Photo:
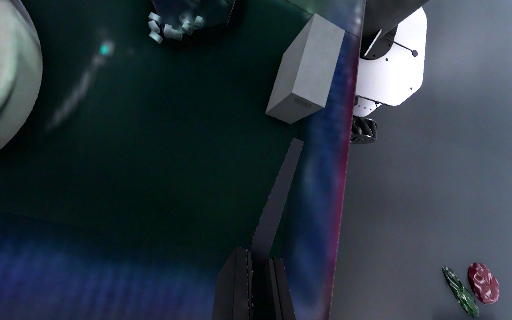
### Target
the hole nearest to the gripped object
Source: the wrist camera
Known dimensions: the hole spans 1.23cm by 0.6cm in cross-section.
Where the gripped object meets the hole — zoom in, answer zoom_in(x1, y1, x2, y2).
zoom_in(240, 90, 370, 220)
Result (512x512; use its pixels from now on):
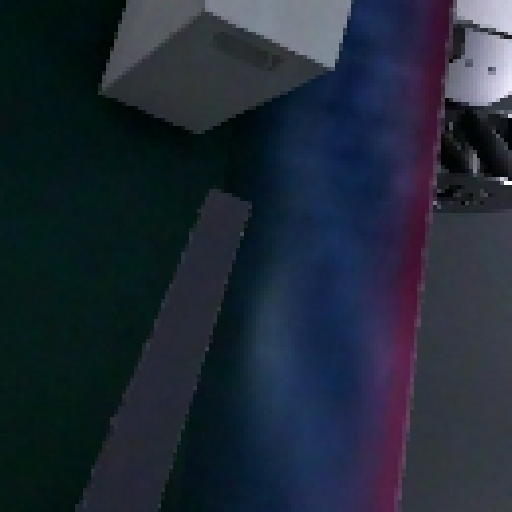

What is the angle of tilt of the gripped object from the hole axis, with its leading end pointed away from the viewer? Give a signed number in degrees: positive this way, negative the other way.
-1

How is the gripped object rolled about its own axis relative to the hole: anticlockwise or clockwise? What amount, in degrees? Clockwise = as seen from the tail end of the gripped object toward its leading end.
Hard to tell from this view: somewhere between 3 deg clockwise and 28 deg anticlockwise. A closer look or another angle would help.

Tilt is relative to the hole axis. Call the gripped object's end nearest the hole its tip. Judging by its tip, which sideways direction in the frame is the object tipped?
Right

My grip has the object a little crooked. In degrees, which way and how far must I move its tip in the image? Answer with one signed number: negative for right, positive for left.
4°

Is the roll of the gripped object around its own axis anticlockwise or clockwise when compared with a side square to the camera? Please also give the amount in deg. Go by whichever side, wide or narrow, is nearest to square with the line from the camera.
Hard to tell from this view: somewhere between 22 deg clockwise and 9 deg anticlockwise. I'd look again from closer, or from another side.

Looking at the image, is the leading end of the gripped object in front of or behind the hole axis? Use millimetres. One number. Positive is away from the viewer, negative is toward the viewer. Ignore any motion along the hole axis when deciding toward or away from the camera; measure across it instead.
3.9

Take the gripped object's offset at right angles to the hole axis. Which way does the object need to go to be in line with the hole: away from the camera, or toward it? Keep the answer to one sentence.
It needs to go toward the camera.
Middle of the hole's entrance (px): (244, 51)
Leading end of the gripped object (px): (230, 196)
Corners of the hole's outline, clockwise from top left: (202, 43), (220, 30), (286, 60), (266, 71)
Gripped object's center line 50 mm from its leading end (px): (121, 493)
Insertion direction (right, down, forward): [0.29, -0.95, 0.14]
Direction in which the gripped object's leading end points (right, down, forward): [0.36, -0.93, 0.11]
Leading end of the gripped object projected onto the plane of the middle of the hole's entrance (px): (266, 68)
